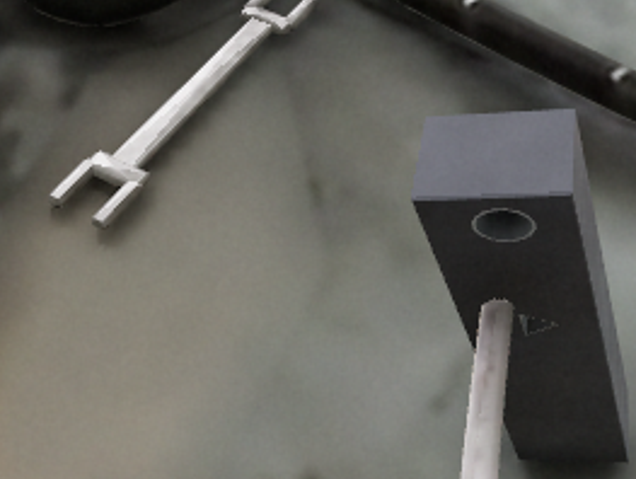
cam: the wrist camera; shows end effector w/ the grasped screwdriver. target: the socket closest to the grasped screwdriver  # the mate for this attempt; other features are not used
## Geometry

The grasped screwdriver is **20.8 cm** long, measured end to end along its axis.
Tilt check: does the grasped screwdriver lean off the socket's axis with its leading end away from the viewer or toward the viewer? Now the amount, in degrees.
toward, 3°
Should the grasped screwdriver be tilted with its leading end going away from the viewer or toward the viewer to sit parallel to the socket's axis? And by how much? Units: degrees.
away, 3°
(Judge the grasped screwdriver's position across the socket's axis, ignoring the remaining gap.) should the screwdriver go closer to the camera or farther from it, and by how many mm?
closer to the camera, 10 mm
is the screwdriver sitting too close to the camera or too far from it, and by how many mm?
too far from the camera, 10 mm
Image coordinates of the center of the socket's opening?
(503, 225)
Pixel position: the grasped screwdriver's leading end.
(498, 302)
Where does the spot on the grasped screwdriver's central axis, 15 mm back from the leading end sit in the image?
(488, 399)
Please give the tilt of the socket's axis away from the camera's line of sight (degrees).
56°
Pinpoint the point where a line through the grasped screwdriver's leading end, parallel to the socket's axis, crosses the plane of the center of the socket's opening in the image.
(502, 259)
